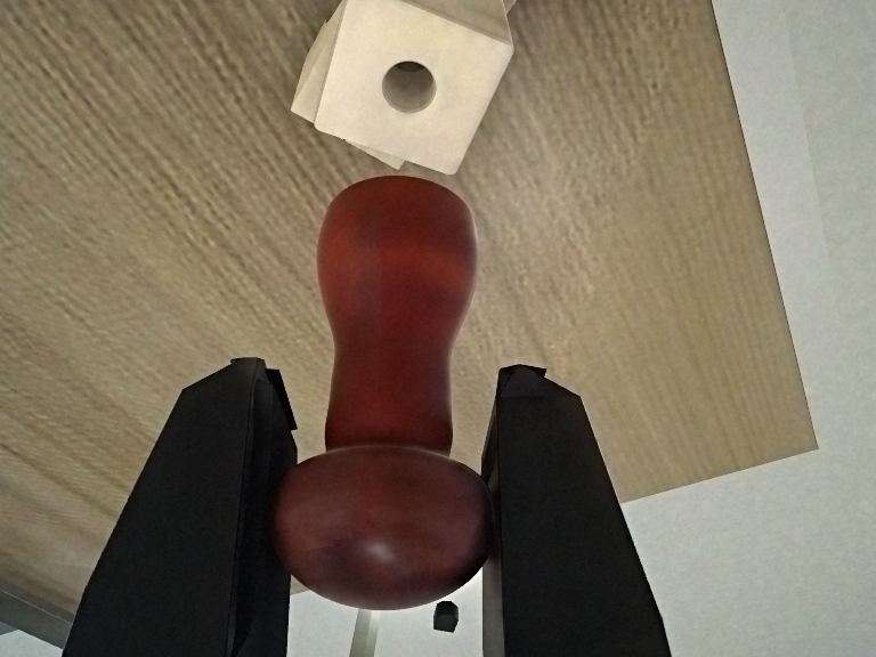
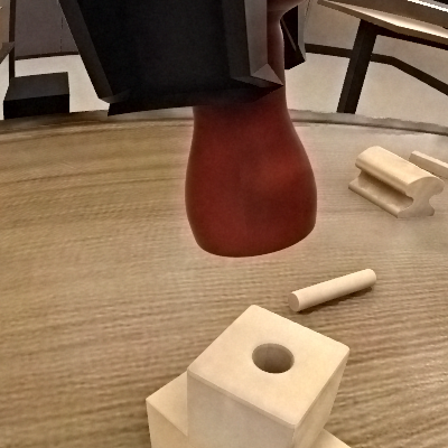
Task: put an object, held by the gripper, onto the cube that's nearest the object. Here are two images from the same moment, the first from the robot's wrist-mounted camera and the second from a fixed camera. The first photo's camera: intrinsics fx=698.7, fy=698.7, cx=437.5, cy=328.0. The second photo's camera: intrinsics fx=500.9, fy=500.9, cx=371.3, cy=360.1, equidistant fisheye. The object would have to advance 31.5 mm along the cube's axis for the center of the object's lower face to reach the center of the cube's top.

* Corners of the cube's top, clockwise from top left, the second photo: x=183, y=367, x=253, y=300, x=352, y=345, x=297, y=427

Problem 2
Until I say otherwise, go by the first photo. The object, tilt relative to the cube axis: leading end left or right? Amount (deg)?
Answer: Right, 1 deg
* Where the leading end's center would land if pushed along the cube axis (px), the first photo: x=404, y=129

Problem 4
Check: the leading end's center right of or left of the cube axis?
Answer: Left

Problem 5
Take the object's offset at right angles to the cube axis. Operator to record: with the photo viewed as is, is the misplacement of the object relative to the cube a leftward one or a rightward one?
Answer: Leftward
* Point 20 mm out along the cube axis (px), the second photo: x=284, y=286
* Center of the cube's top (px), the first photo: x=408, y=90
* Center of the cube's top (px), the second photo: x=272, y=356
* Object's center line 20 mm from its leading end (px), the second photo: x=242, y=130
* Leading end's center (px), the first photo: x=400, y=225
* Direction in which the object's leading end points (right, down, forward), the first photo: [0.01, -0.86, 0.51]

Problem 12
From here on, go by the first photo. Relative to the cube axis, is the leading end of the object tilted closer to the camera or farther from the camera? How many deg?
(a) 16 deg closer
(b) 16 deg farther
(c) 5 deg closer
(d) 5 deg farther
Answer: a

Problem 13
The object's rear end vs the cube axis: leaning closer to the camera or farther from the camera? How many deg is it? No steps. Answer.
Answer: Farther, 16 deg
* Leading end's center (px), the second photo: x=255, y=229
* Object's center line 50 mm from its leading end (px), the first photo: x=383, y=545
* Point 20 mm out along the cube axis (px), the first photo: x=407, y=144
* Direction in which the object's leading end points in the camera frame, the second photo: [0.01, 0.75, 0.66]

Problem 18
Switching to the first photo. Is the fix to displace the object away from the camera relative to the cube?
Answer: No
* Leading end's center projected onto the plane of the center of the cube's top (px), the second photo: x=240, y=346

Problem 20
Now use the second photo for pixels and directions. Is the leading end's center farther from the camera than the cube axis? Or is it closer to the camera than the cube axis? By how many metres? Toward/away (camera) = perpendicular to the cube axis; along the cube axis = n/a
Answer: Farther, 0.002 m

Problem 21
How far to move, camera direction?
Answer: 2 mm toward the camera.

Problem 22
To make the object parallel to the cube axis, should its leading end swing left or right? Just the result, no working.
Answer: Left
